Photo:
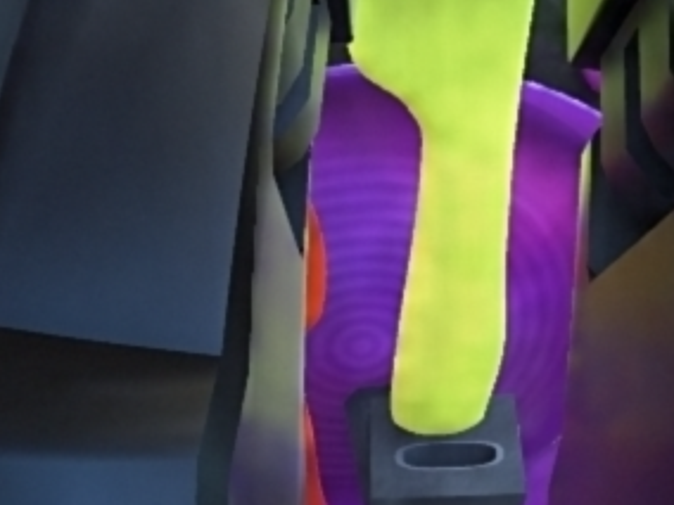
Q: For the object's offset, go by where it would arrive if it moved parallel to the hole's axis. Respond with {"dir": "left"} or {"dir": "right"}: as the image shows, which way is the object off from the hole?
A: {"dir": "left"}

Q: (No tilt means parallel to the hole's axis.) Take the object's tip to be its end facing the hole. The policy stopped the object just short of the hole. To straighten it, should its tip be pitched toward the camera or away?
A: Its tip should be pitched toward the camera.

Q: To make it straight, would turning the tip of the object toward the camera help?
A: Yes
